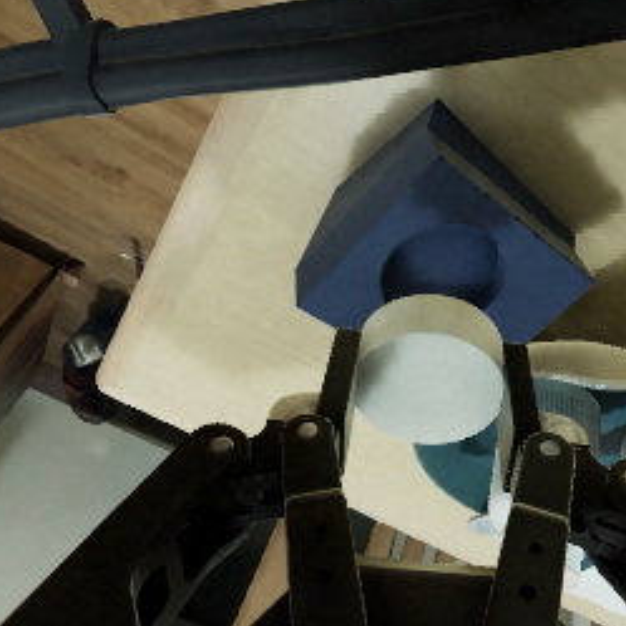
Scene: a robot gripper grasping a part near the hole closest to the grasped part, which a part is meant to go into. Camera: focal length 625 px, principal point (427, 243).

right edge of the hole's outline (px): (505, 259)
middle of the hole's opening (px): (443, 278)
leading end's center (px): (430, 352)
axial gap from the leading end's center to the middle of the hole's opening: 35.7 mm
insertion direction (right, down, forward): [-0.18, -0.54, 0.82]

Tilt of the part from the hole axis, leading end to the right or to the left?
right

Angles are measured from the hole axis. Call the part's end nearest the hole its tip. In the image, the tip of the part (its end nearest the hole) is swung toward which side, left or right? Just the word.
right
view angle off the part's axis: 42.3°
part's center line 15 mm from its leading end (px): (428, 388)
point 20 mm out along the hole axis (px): (456, 314)

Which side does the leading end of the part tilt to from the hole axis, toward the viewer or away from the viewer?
away

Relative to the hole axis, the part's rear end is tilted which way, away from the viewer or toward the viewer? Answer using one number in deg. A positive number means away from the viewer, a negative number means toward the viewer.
-3.7
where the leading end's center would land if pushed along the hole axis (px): (410, 282)
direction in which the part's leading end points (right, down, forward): [0.04, -0.54, 0.84]
